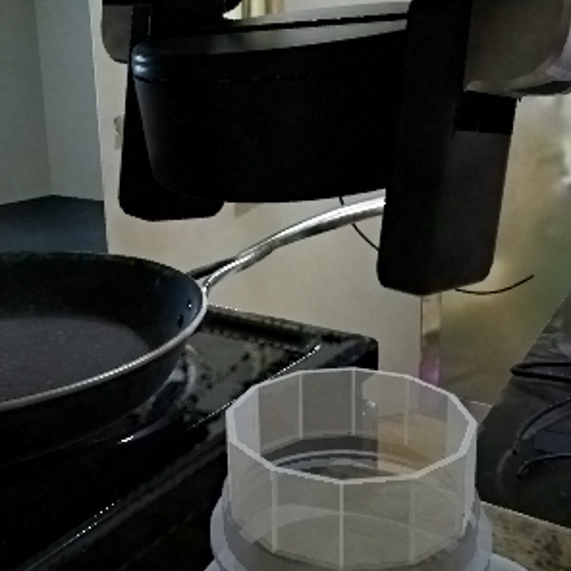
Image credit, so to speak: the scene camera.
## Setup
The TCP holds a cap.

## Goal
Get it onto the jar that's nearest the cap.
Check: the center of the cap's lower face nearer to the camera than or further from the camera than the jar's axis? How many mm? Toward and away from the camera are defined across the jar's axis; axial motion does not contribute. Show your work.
Lower end at x=311, y=150, jar at x=348, y=416
Gap along the axis ≈ 51.0 mm
Pushed straight on, it lands at x=314, y=431
Its miss has a component of 15.5 px nearer to the camera
Scale that way ≈ 2.53 px/mm
Offset = 15.5 / 2.53 = 6.1 mm
Answer: 6.1 mm nearer
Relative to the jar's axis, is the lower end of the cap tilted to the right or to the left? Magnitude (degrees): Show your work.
Lower end at x=311, y=150
20 mm back along its center line: x=299, y=27
If it were straight, that would be at x=310, y=25
The difference has a component of 11.1 px to the left
At about 6.32 px/mm, that's 11.1 / 6.32 = 1.8 mm
Its tail end leans asin(1.8 / 20) = 5° that way, so its lower end points to the right
Answer: 5° right
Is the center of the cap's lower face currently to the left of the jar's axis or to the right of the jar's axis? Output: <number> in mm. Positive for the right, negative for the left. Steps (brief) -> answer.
Lower end at x=311, y=150, jar at x=348, y=416
Gap along the axis ≈ 51.0 mm
Pushed straight on, it lands at x=314, y=431
Its miss has a component of 33.9 px to the left
Scale that way ≈ 5.42 px/mm
Offset = 33.9 / 5.42 = 6.3 mm
Answer: -6.3
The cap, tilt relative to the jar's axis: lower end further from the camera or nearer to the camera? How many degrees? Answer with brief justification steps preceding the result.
If it were straight, the cap would be seen about 83° from end-on
It's seen about 75° from end-on
Its tail end leans 83 - 75 = 8° nearer to the camera, so its lower end points further from the camera
Answer: 8° further
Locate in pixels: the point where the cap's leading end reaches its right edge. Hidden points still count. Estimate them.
x=475, y=134
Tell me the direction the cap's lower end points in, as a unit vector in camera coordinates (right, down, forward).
[0.12, 0.92, 0.36]
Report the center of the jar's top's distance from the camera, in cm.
14.6 cm
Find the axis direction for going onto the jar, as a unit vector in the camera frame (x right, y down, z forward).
[0.02, 0.97, 0.23]
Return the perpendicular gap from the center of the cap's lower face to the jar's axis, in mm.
8.8
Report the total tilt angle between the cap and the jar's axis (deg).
10
